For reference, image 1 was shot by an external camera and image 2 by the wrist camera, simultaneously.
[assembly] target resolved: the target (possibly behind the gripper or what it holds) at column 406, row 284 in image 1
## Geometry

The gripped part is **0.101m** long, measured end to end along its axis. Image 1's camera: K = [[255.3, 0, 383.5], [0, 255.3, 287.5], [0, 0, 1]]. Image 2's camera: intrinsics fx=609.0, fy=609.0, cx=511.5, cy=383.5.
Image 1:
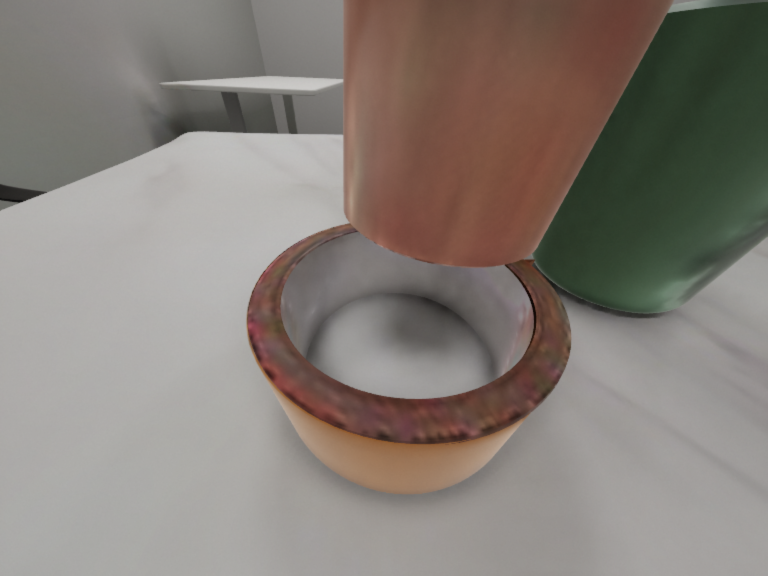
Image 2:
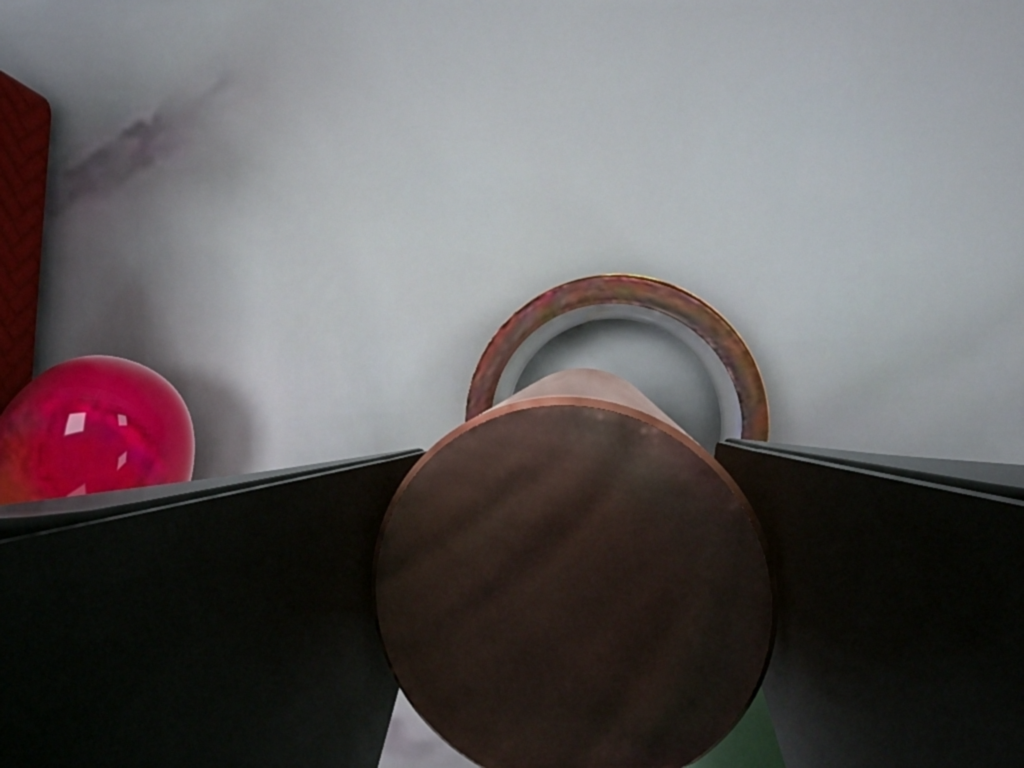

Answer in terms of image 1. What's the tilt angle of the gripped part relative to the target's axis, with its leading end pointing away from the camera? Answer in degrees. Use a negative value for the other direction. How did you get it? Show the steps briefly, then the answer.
If it were straight, the gripped part would be seen about 66° from end-on
It's seen about 68° from end-on
Its back end leans 68 - 66 = 2° farther from the camera, so its leading end points closer to the camera
Final answer: -2

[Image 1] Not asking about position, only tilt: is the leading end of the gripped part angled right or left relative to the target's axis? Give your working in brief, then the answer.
Leading end at [438, 215]
20 mm back along its center line: [463, 110]
If it were straight, that would be at [456, 110]
The difference has a component of 7.1 px right
At about 5.67 px/mm, that's 7.1 / 5.67 = 1.3 mm
Its back end leans asin(1.3 / 20) = 4° that way, so its leading end points left
Final answer: Left

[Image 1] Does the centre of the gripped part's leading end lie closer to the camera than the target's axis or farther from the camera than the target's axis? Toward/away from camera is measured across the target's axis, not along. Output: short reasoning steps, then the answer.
Leading end at [438, 215], target at [406, 284]
Gap along the axis ≈ 27.6 mm
Pushed straight in, it lands at [422, 301]
Its miss has a component of 14.8 px closer to the camera
Scale that way ≈ 2.11 px/mm
Offset = 14.8 / 2.11 = 7.0 mm
Final answer: Closer
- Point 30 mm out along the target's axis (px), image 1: [417, 191]
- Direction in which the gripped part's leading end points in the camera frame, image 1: [-0.10, 0.76, 0.64]
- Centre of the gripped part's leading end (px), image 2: [582, 448]
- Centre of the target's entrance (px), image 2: [611, 427]
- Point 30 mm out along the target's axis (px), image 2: [612, 433]
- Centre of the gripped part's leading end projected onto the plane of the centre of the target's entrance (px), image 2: [586, 440]
